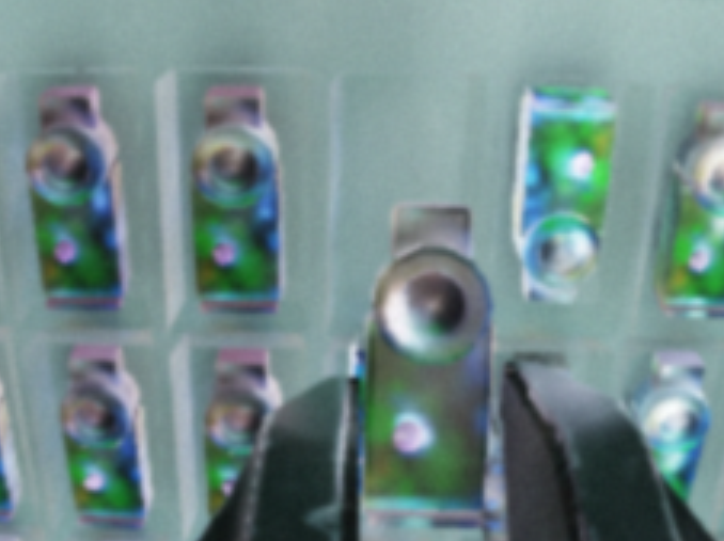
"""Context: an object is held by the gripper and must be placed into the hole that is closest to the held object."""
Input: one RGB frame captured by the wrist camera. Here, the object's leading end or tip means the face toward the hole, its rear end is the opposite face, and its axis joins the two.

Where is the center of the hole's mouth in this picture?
(403,212)
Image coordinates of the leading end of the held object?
(425,357)
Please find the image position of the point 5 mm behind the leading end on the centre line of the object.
(428,365)
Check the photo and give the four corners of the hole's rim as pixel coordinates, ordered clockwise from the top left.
(330,71), (489,76), (467,338), (325,336)
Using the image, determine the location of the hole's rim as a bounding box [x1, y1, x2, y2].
[325, 71, 489, 338]
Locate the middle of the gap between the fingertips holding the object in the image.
(426,381)
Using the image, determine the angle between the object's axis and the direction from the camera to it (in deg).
11
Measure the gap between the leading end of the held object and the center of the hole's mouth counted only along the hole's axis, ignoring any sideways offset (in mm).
39.9
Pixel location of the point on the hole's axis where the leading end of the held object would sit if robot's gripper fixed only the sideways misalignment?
(427,358)
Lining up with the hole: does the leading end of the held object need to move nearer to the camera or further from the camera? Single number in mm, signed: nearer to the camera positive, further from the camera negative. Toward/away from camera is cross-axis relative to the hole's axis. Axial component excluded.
-0.2
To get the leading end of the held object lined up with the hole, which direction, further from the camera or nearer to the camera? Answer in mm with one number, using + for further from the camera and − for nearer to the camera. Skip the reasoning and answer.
0.2
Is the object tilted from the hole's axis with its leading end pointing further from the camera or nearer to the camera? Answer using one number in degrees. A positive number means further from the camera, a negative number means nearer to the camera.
21
